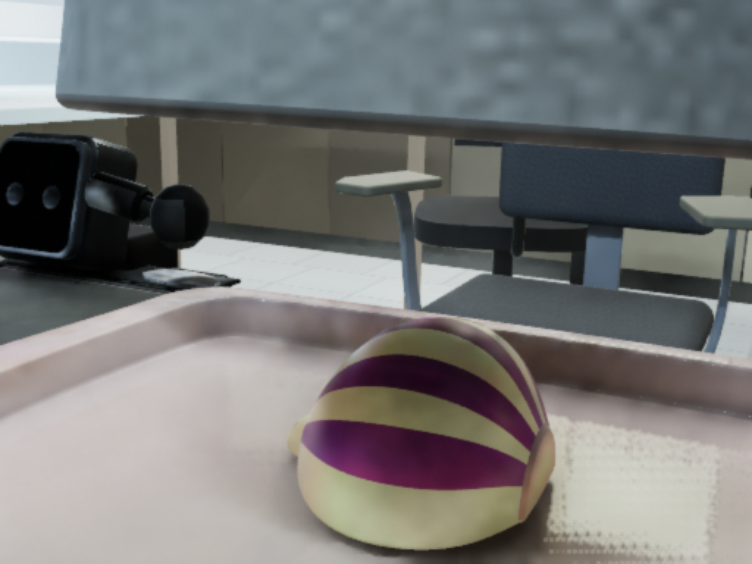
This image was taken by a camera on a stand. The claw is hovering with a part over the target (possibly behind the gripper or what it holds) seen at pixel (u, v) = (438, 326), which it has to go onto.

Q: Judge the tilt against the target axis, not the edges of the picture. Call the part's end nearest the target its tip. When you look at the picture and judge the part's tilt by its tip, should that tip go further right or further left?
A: The tip should go further right.
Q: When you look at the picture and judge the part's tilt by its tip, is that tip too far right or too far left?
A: The tip is too far left.
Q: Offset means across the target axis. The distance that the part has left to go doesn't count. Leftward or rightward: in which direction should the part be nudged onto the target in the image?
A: Leftward
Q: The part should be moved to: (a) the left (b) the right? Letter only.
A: a
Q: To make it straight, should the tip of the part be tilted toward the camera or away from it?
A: The tip should be tilted 5° away from the camera.
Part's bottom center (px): (452, 139)
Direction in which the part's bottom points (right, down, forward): [-0.07, 0.98, 0.17]
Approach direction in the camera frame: [-0.02, 0.97, 0.24]
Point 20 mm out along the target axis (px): (442, 215)
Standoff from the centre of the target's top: 0.0331 m
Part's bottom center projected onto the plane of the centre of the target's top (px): (445, 329)
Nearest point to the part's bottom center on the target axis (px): (444, 139)
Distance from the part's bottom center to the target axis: 0.0018 m
